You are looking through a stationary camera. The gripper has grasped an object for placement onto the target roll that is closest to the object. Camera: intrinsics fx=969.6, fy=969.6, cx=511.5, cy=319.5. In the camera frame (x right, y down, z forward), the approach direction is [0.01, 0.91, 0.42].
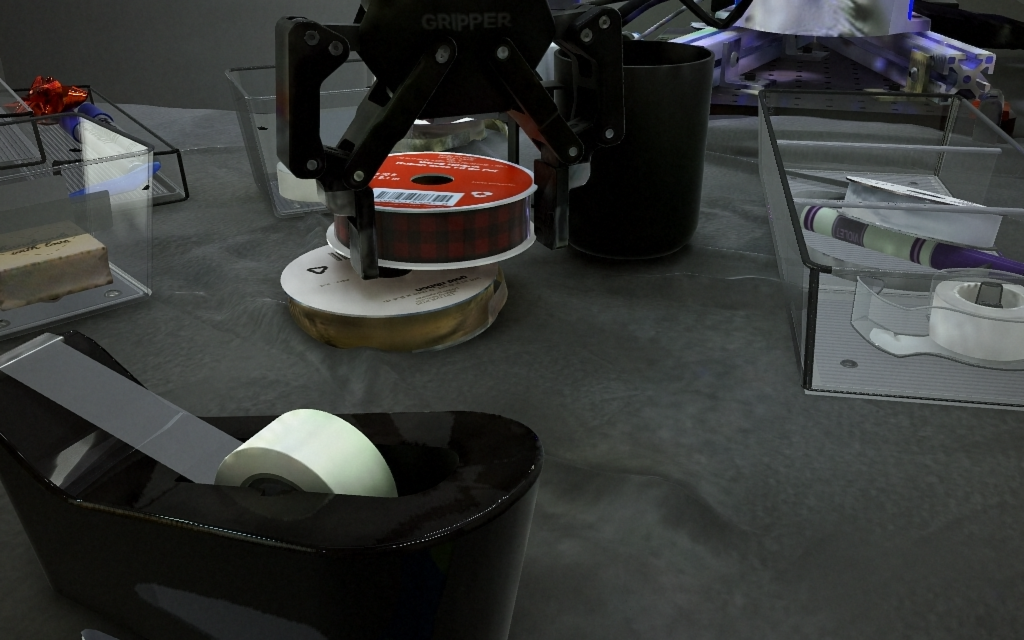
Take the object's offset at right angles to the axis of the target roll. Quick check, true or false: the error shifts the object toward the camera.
False
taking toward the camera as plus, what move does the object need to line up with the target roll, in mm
+9.9 mm
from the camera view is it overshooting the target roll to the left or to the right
to the right
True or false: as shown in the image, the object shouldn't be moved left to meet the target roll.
False
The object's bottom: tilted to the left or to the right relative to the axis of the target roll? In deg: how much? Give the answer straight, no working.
1° left
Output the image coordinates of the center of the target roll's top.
[418, 261]
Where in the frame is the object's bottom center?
[433, 232]
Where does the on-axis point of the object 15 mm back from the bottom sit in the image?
[432, 201]
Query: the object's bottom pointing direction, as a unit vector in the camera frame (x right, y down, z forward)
[-0.01, 0.91, 0.41]
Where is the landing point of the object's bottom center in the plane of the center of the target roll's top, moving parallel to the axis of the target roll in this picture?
[433, 253]
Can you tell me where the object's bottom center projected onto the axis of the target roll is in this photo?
[417, 239]
